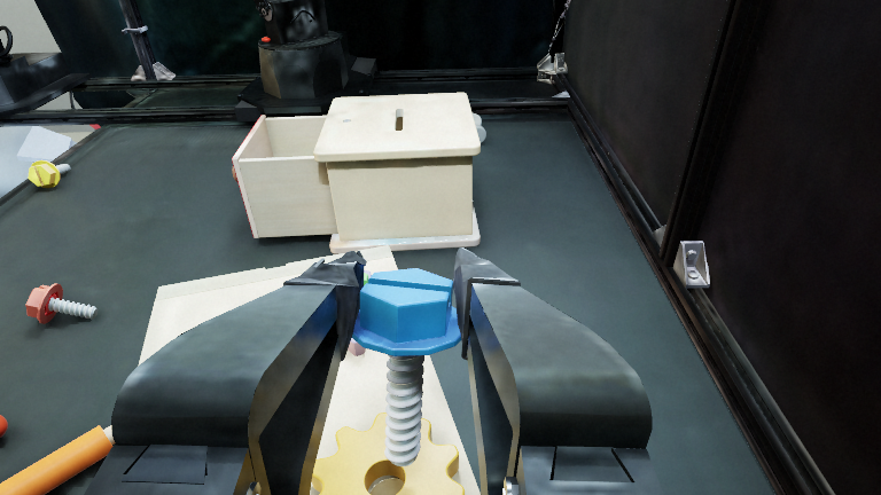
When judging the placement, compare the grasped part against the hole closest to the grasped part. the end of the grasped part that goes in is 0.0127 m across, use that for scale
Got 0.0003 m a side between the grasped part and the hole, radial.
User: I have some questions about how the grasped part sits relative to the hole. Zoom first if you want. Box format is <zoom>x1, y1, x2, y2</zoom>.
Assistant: <zoom>320, 295, 520, 495</zoom>
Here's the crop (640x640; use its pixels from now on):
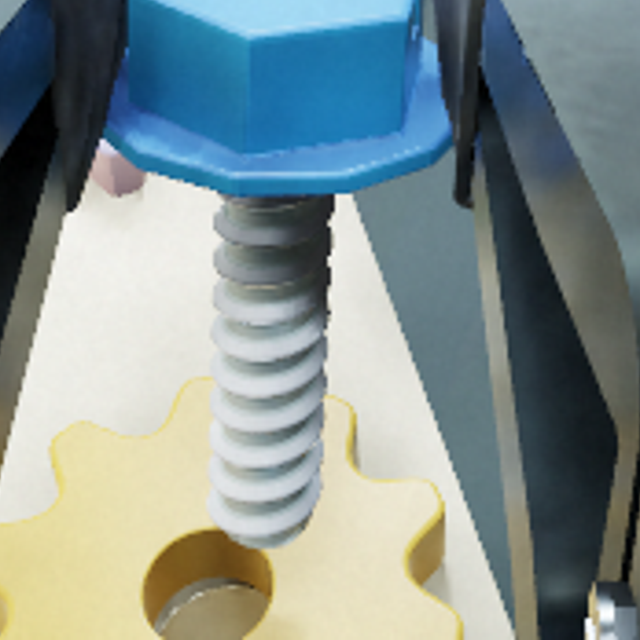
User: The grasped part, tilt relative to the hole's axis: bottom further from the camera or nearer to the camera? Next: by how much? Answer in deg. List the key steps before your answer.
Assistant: Bottom at (263, 510)
50 mm back along its center line: (279, 61)
If it were straight, that would be at (222, 154)
The difference has a component of 101.0 px further from the camera
At about 8.0 px/mm, that's 101.0 / 8.0 = 12.6 mm
Its top leans asin(12.6 / 50) = 15° that way, so its bottom points nearer to the camera
So: Nearer, 15°
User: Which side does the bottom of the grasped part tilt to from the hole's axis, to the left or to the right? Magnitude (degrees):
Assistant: Left, 7°
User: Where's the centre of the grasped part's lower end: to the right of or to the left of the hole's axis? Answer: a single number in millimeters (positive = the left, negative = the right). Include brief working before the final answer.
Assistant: Bottom at (263, 510), hole at (207, 588)
Gap along the axis ≈ 12.7 mm
Pushed straight in, it lands at (272, 582)
Its miss has a component of 64.8 px to the right
Scale that way ≈ 9.72 px/mm
Offset = 64.8 / 9.72 = 6.7 mm
So: -6.7
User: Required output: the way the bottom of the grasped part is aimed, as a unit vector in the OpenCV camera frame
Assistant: [-0.05, 0.94, 0.33]
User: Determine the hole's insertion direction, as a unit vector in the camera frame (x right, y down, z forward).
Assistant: [0.03, 0.82, 0.57]
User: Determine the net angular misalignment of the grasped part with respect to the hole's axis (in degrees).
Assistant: 16°
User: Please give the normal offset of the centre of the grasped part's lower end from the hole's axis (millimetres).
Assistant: 6.7 mm
